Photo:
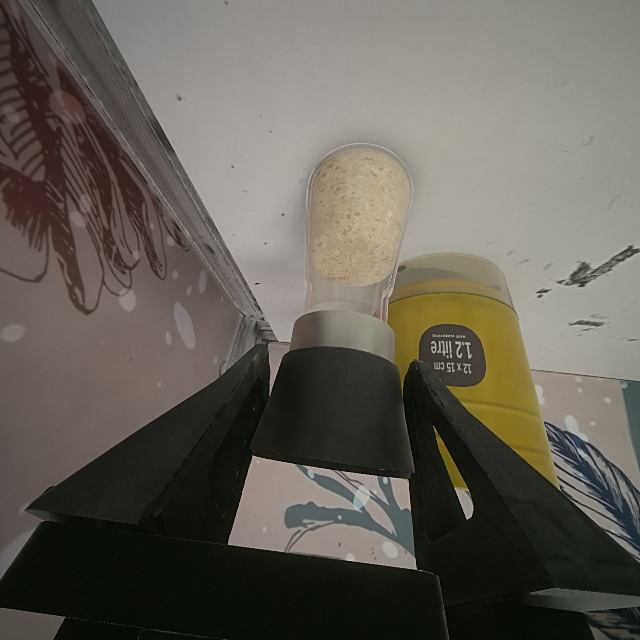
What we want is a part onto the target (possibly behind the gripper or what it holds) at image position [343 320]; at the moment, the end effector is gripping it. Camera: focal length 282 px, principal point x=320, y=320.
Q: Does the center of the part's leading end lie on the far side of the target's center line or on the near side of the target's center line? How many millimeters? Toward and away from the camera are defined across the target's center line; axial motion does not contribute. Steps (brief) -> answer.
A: Leading end at x=343, y=333, target at x=343, y=320
Gap along the axis ≈ 5.8 mm
Pushed straight on, it lands at x=344, y=322
Its miss has a component of 1.6 px to the far side
Scale that way ≈ 0.91 px/mm
Offset = 1.6 / 0.91 = 1.8 mm
So: 1.8 mm to the far side
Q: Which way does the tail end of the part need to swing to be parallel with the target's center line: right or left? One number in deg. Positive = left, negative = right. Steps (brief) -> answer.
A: Leading end at x=343, y=333
50 mm back along its center line: x=331, y=449
If it were straight, that would be at x=329, y=449
The difference has a component of 2.0 px right
At about 2.55 px/mm, that's 2.0 / 2.55 = 0.8 mm
Its tail end leans asin(0.8 / 50) = 1° that way, so its leading end points left
So: +1
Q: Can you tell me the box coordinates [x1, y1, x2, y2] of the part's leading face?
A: [293, 309, 394, 350]
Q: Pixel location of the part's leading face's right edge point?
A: x=393, y=338
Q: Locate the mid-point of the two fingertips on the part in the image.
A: x=338, y=358
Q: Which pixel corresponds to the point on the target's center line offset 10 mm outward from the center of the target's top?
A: x=341, y=339
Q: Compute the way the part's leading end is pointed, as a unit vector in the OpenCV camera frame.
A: [0.13, -0.90, 0.42]
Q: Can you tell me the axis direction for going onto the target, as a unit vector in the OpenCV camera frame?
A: [0.14, -0.89, 0.43]
